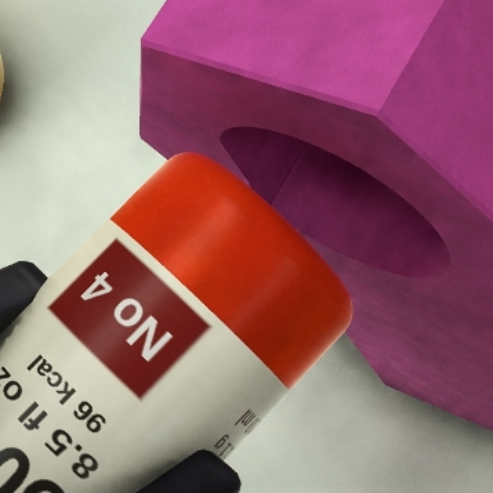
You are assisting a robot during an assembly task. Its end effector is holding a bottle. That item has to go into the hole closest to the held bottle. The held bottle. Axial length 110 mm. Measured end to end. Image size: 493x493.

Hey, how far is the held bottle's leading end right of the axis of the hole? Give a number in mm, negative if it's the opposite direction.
-5.3

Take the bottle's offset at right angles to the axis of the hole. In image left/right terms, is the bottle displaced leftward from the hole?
Yes

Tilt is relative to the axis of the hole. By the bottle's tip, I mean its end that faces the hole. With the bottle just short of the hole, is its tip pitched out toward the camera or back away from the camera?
Out toward the camera

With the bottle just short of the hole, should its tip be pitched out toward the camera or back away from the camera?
Back away from the camera

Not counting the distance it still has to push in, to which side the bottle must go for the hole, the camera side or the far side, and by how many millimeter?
To the far side, 8.5 mm.

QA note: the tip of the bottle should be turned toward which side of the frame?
Left

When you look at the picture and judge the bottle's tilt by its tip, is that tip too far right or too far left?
The tip is too far right.
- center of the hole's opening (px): [331, 205]
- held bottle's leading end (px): [275, 225]
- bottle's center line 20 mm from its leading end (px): [170, 335]
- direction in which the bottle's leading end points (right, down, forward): [0.68, -0.72, 0.15]
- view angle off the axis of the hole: 71.4 deg
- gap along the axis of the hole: 9.3 mm
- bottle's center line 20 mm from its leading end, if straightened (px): [198, 353]
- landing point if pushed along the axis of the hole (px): [308, 169]
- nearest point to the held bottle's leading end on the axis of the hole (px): [299, 260]
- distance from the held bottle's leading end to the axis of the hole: 10.0 mm
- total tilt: 15.8 deg
